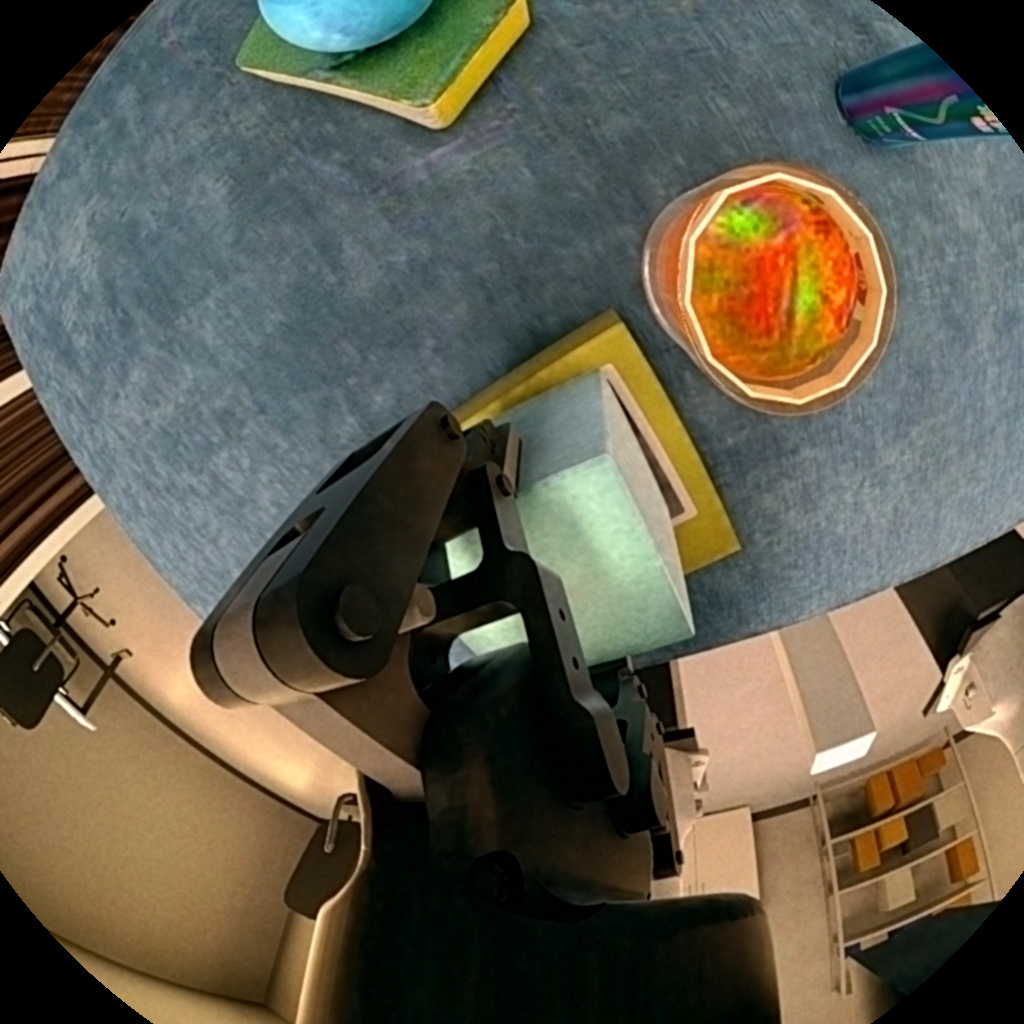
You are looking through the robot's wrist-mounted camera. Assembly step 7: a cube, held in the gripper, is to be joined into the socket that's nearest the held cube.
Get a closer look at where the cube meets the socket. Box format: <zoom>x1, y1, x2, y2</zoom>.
<zoom>240, 90, 780, 630</zoom>
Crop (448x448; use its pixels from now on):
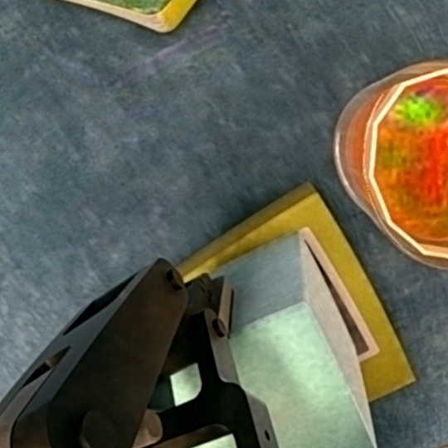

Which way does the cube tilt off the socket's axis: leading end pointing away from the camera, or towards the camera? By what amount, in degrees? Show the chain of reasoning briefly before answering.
Leading end at (264, 320)
50 mm back along its center line: (258, 385)
If it were straight, that would be at (260, 385)
The difference has a component of 0.7 px away from the camera
At about 1.96 px/mm, that's 0.7 / 1.96 = 0.4 mm
Its back end leans asin(0.4 / 50) = 0° that way
=> 0 degrees

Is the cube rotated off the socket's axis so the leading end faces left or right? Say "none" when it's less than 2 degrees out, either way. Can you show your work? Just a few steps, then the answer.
Leading end at (264, 320)
50 mm back along its center line: (258, 385)
If it were straight, that would be at (260, 385)
The difference has a component of 1.6 px left
At about 2.57 px/mm, that's 1.6 / 2.57 = 0.6 mm
Its back end leans asin(0.6 / 50) = 1° that way, so its leading end points right
=> none

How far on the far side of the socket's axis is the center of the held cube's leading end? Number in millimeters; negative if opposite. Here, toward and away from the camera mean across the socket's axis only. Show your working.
Leading end at (264, 320), socket at (278, 331)
Gap along the axis ≈ 1.6 mm
Pushed straight in, it lands at (264, 318)
Its miss has a component of 12.6 px towards the camera
Scale that way ≈ 1.68 px/mm
Offset = 12.6 / 1.68 = 7.5 mm
=> -7.5

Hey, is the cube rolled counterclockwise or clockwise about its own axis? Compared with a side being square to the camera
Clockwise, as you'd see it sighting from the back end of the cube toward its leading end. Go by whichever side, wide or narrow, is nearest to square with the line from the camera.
Counterclockwise

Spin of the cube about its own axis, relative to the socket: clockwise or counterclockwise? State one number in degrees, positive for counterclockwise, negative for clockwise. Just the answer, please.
-5

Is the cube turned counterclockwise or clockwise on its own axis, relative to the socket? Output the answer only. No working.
Clockwise

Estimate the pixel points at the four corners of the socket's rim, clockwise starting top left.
(179, 313), (303, 236), (370, 350), (257, 403)

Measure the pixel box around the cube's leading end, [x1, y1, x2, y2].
[167, 227, 355, 391]

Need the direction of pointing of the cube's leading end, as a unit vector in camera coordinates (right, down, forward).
[0.13, -0.58, 0.81]

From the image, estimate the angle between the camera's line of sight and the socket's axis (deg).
32 degrees

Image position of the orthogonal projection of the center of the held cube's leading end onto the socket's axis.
(278, 333)
